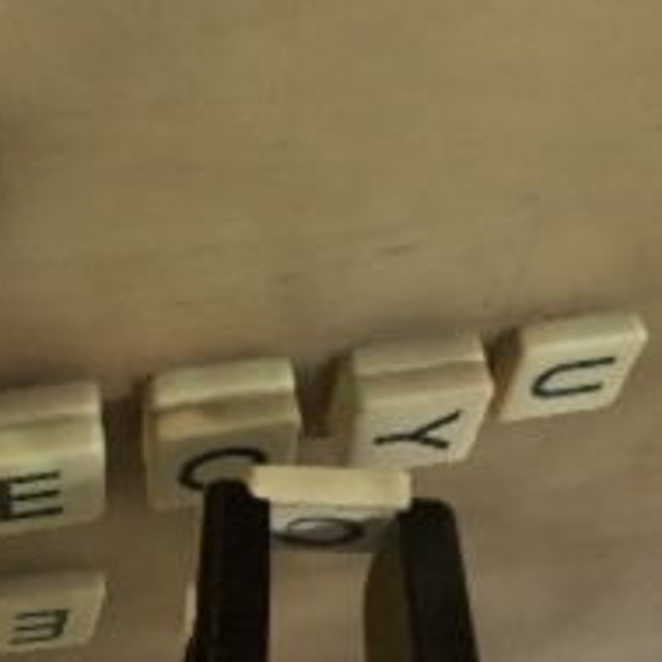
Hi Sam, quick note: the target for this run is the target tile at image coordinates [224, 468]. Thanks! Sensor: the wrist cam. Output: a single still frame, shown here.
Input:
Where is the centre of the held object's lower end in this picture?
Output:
(319, 493)

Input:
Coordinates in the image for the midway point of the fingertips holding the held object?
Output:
(315, 537)

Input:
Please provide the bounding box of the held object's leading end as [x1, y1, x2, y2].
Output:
[235, 462, 411, 520]

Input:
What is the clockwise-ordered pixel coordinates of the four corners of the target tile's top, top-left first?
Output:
(152, 441), (304, 419), (289, 491), (149, 514)

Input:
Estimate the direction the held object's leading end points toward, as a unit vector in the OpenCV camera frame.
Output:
[0.02, -0.79, 0.61]

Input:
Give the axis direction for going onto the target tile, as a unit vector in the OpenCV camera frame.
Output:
[-0.20, -0.68, 0.70]

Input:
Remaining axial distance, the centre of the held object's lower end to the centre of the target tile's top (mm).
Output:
9.3 mm

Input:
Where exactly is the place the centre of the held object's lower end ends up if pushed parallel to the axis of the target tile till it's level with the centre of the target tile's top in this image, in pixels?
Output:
(301, 423)

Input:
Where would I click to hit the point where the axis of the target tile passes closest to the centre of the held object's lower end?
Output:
(238, 538)

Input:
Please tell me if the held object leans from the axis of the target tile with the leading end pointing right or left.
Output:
right

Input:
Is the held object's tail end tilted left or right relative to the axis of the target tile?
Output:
left

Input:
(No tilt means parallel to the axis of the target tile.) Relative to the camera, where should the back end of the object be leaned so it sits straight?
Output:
Toward the camera

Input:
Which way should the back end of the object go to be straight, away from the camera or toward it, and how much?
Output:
Toward the camera, 7 degrees.

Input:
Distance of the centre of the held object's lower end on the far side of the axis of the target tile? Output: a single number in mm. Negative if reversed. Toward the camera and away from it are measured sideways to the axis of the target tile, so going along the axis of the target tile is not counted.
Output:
-6.8

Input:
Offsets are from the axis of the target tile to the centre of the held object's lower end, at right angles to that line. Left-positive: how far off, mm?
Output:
-10.7 mm

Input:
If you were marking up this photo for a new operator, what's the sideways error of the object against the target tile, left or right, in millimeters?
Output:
Right, 10.7 mm

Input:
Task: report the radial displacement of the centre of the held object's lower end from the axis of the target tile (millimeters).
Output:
12.7
